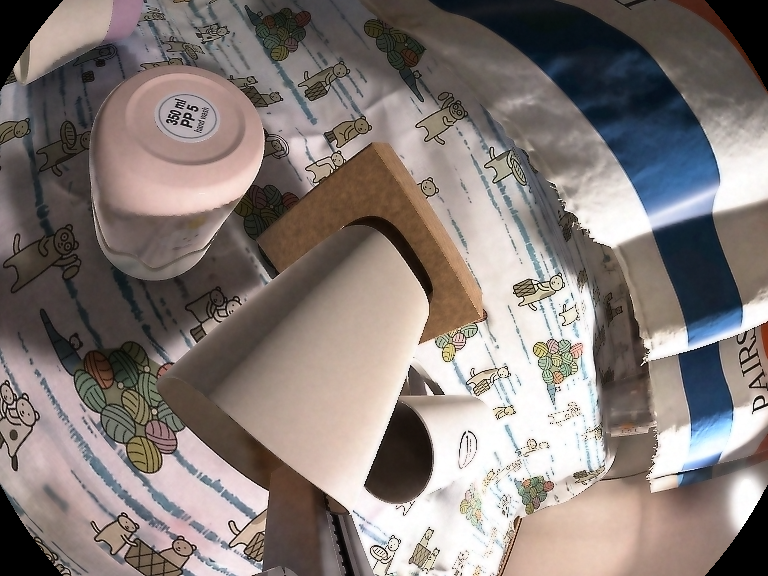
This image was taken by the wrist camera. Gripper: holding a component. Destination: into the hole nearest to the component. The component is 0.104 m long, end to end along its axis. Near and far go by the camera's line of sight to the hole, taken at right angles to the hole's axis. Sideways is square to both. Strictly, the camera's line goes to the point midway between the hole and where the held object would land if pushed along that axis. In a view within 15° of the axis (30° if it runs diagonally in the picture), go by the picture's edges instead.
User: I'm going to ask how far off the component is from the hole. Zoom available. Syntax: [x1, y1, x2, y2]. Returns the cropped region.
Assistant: [180, 200, 540, 560]
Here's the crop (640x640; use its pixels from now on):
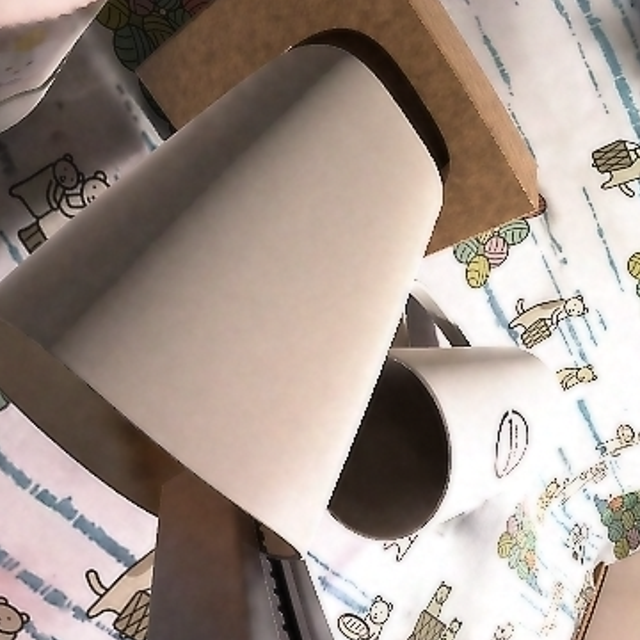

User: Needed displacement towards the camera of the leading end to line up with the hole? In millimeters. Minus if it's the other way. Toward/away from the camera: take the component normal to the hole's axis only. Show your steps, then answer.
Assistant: Leading end at (322, 158), hole at (333, 142)
Gap along the axis ≈ 17.9 mm
Pushed straight in, it lands at (339, 134)
Its miss has a component of 10.0 px nearer to the camera
Scale that way ≈ 2.58 px/mm
Offset = 10.0 / 2.58 = 3.9 mm
=> -3.9

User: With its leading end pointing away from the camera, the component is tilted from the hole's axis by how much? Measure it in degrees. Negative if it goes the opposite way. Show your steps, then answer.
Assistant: If it were straight, the component would be seen about 33° from end-on
It's seen about 41° from end-on
Its back end leans 41 - 33 = 8° further from the camera, so its leading end points nearer to the camera
=> -8
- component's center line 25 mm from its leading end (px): (285, 207)
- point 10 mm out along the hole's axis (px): (324, 155)
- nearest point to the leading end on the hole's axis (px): (315, 166)
